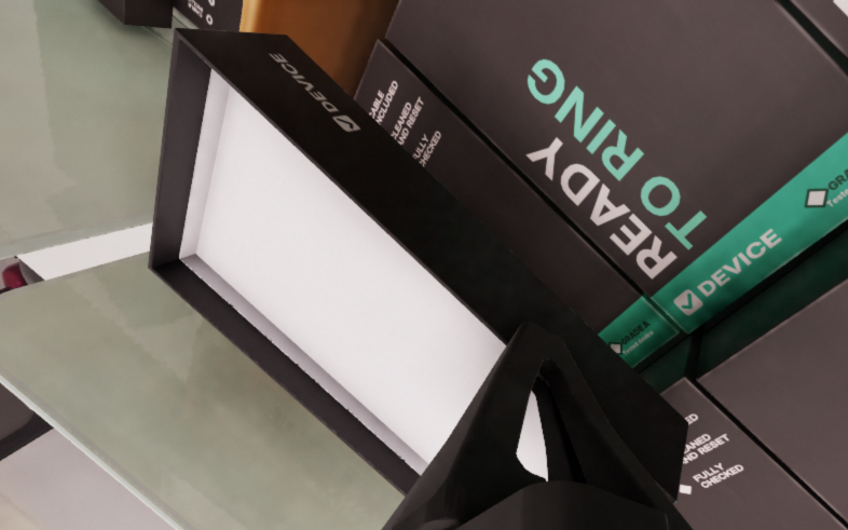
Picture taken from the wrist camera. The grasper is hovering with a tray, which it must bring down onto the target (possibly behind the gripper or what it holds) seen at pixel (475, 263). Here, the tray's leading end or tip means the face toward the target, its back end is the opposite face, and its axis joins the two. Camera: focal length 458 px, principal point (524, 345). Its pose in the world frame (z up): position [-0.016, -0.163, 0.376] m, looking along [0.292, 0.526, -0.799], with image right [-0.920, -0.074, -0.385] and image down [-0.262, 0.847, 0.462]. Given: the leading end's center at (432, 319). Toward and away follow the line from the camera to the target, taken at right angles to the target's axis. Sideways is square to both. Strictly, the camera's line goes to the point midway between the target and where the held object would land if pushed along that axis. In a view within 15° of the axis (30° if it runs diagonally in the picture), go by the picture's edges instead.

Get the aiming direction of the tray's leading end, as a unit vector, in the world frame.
[0.01, -0.02, -1.00]

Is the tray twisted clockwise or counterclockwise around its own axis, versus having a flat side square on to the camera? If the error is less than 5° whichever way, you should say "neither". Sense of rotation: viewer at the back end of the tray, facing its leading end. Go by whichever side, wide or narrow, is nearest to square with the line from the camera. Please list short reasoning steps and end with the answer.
Across its leading end, its midline runs from (254, 153) to (597, 473)
Square to the camera, that would run from (265, 123) to (573, 484)
So it's rolled about 9° counterclockwise
Answer: Counterclockwise

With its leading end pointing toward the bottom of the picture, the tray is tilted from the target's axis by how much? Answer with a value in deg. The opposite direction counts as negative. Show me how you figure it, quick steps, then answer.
Leading end at (432, 319)
30 mm back along its center line: (387, 356)
If it were straight, that would be at (387, 354)
The difference has a component of 2.0 px toward the bottom of the picture
At about 2.8 px/mm, that's 2.0 / 2.8 = 0.7 mm
Its back end leans asin(0.7 / 30) = 1° that way, so its leading end points toward the top of the picture
Answer: -1

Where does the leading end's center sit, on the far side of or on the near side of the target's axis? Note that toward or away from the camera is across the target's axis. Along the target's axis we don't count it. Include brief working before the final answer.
Leading end at (432, 319), target at (475, 263)
Gap along the axis ≈ 65.6 mm
Pushed straight on, it lands at (500, 267)
Its miss has a component of 18.0 px to the near side
Scale that way ≈ 1.56 px/mm
Offset = 18.0 / 1.56 = 11.5 mm
Answer: Near side

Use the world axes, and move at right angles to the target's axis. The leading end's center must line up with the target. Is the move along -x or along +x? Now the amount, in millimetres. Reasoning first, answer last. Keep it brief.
Move toward the bottom of the picture ≈ -9.7 mm, along [-0.68, 0.73, 0.00]
Move to the far side ≈ 11.5 mm, along [0.73, 0.68, 0.00]
x: -9.7 × -0.68 + 11.5 × 0.73 = 15.0 mm
Answer: +x, 15.0 mm

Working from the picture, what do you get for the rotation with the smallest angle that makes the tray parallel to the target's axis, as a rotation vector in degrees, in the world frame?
[1, 0, 0]

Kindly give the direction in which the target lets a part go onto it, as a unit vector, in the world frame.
[0.00, 0.00, -1.00]

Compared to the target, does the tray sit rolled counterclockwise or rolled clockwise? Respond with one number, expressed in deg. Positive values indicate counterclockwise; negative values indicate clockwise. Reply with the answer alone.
-1

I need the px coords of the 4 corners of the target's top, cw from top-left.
(375, 35), (681, 333), (548, 431), (309, 206)

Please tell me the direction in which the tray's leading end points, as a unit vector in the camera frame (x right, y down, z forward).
[0.38, -0.49, 0.79]

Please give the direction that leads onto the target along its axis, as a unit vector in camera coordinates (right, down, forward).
[0.39, -0.46, 0.80]

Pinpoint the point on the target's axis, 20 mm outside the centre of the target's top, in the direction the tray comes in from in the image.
(456, 275)

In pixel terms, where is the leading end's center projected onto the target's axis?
(402, 312)

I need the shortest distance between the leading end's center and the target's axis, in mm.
15.0 mm
